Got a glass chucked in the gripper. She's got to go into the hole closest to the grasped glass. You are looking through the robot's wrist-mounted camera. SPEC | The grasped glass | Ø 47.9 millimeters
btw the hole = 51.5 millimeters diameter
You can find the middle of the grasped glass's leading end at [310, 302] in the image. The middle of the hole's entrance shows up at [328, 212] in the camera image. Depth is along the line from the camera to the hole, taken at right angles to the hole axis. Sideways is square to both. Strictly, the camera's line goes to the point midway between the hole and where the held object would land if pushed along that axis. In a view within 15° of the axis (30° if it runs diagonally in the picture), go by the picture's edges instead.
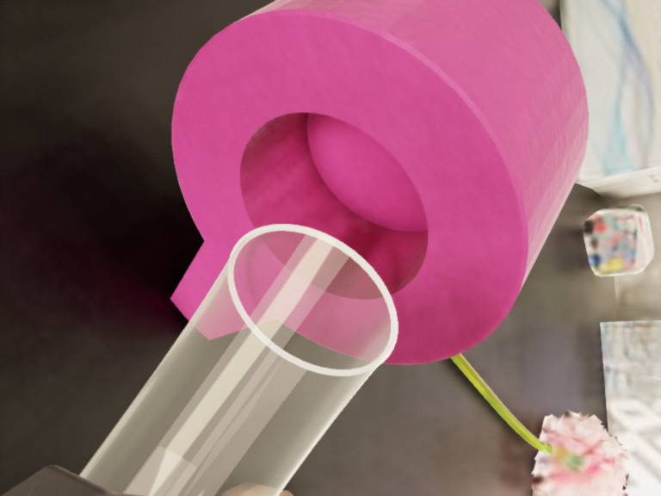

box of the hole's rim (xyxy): [239, 112, 428, 299]
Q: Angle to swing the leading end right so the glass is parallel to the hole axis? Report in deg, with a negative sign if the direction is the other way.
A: 3
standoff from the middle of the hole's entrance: 7.6 mm
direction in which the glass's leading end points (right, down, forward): [0.42, -0.55, 0.72]
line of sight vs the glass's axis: 48°
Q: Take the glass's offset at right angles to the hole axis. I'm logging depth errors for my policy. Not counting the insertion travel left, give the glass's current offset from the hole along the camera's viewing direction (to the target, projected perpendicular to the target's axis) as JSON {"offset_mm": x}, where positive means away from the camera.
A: {"offset_mm": 20.6}
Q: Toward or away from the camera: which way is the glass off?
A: Away from the camera
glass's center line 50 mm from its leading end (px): [201, 454]
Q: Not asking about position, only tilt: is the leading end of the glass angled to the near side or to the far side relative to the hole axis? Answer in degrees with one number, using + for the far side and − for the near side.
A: 3
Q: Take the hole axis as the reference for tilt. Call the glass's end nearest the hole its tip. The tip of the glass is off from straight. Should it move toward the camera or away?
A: toward
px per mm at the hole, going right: 4.2
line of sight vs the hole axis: 45°
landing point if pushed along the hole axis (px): [325, 285]
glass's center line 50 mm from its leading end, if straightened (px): [185, 449]
